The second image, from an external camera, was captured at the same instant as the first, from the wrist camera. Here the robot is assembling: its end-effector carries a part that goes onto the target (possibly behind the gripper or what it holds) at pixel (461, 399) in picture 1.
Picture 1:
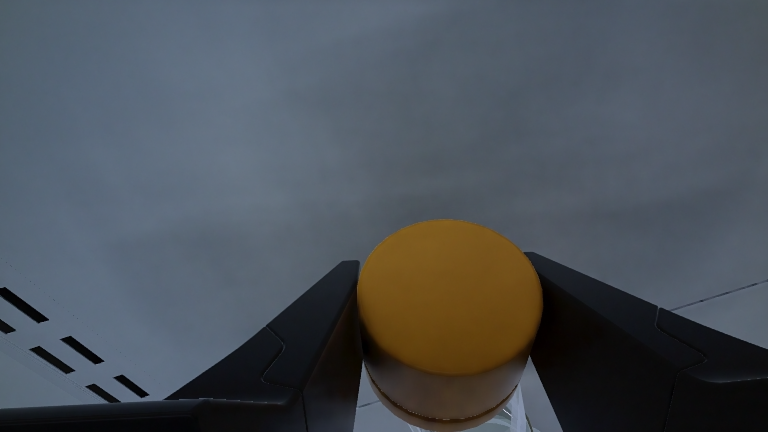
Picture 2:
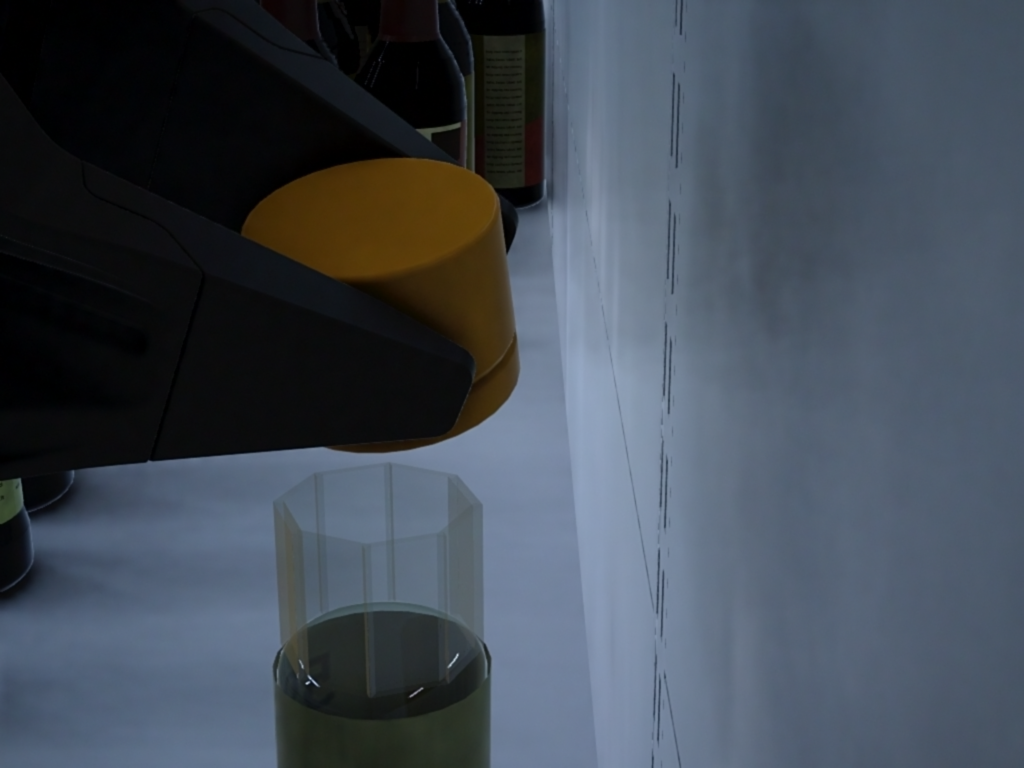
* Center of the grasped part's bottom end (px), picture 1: (441, 352)
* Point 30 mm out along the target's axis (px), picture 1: (436, 332)
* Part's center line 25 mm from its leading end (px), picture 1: (448, 288)
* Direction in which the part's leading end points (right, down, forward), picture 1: [0.04, 0.67, 0.74]
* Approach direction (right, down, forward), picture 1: [0.27, 0.69, 0.67]
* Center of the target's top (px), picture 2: (376, 503)
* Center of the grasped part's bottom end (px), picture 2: (395, 382)
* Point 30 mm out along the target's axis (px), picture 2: (369, 292)
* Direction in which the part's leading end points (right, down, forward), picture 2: [0.10, 0.84, 0.54]
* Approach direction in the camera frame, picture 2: [0.00, 0.94, 0.35]
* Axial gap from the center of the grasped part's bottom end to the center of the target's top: 17 mm
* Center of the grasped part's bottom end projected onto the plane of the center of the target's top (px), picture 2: (398, 501)
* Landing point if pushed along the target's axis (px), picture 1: (455, 388)

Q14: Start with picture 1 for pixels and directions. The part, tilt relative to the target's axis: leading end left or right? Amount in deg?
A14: Left, 12°

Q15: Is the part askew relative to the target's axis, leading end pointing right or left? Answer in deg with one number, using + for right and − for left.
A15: -12

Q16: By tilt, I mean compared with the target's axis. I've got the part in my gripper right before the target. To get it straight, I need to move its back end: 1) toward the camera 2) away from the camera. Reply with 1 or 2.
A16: 2

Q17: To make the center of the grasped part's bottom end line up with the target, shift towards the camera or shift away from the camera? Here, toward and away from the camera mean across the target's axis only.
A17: Towards

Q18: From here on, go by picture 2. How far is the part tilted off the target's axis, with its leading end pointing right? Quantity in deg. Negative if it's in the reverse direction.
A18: 7

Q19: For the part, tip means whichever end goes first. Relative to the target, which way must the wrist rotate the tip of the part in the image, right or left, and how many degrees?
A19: Left, 7 degrees
